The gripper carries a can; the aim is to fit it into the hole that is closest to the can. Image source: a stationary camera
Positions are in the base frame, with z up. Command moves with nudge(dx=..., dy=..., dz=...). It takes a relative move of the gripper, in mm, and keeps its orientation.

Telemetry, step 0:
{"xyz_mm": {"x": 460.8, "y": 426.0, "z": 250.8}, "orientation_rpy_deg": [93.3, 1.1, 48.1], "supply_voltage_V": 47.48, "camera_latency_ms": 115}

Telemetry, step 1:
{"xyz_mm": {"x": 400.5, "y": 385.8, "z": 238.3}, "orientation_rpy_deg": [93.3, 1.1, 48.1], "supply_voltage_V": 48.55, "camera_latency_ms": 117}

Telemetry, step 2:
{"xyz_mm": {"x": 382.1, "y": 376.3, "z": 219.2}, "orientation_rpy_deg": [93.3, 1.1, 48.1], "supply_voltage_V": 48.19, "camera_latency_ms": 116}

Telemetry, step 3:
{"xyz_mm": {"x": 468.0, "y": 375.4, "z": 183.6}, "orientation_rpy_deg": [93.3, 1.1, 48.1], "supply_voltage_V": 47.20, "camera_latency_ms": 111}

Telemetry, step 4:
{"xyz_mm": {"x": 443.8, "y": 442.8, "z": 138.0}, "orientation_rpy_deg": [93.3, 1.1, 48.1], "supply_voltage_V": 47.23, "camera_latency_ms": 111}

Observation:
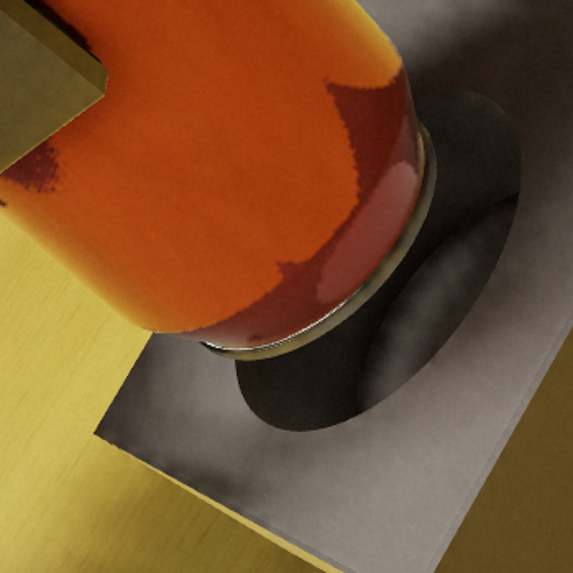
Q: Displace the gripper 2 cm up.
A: nudge(dx=0.0, dy=0.0, dz=20.0)
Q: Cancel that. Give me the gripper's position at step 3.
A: {"x": 468.0, "y": 375.4, "z": 183.6}
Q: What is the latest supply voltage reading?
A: 47.23 V
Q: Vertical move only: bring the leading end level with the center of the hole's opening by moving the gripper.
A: nudge(dx=0.0, dy=0.0, dz=-10.0)
